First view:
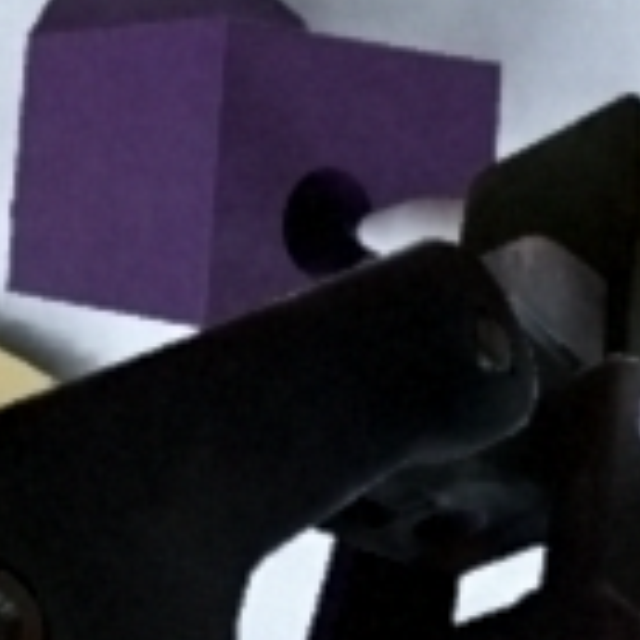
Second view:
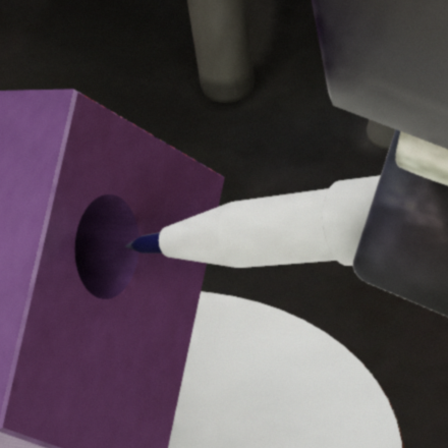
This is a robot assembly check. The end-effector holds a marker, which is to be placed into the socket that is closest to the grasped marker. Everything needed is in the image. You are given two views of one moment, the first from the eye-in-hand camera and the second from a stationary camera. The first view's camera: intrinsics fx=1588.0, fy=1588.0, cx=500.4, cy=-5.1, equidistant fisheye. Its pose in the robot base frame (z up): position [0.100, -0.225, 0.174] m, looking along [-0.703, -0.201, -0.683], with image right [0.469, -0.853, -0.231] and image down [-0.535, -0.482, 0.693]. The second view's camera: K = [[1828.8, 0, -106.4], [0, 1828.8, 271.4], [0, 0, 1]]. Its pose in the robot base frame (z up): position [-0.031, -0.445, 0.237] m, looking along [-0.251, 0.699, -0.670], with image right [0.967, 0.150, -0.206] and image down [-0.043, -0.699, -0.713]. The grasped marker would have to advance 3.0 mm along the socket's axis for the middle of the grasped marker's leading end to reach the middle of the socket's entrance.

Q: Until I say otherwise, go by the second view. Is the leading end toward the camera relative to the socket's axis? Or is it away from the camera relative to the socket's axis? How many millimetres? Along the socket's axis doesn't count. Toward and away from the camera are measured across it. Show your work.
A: The second view: leading end at (124, 246), socket at (107, 246)
The first view: leading end at (343, 227), socket at (328, 224)
Let g be the gap along the axis, d the offset away from the second view's camera, and s the offset downward in the second view
s ≈ -0.1 mm
In the second view it looks 2.3 mm out along the axis: 0.79 g + 0.61 d = 2.3
In the first view it looks 0.3 mm across the axis (down is positive): -0.97 d - 0.25 s = 0.3
Solving: g = 3.1 mm, d = -0.3 mm
Answer: Toward, 0.3 mm

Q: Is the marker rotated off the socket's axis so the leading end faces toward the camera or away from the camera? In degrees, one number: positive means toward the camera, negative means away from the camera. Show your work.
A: If it were straight, the marker would be seen about 53° from end-on
It's seen about 55° from end-on
Its tail end leans 55 - 53 = 2° away from the camera, so its leading end points toward the camera
Answer: 2

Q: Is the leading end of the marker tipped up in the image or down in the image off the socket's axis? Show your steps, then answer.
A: Leading end at (124, 246)
30 mm back along its center line: (317, 225)
If it were straight, that would be at (315, 256)
The difference has a component of 31.2 px up in the image
At about 7.92 px/mm, that's 31.2 / 7.92 = 3.9 mm
Its tail end leans asin(3.9 / 30) = 7° that way, so its leading end points down in the image
Answer: Down
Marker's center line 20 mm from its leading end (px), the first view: (432, 236)
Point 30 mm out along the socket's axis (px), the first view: (492, 235)
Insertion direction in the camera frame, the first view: [-0.69, 0.07, 0.72]
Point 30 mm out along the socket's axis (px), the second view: (295, 256)
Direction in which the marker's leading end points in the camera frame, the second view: [-0.73, 0.08, 0.68]
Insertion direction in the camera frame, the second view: [-0.72, -0.05, 0.70]
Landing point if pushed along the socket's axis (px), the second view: (106, 245)
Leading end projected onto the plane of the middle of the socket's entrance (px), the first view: (328, 226)
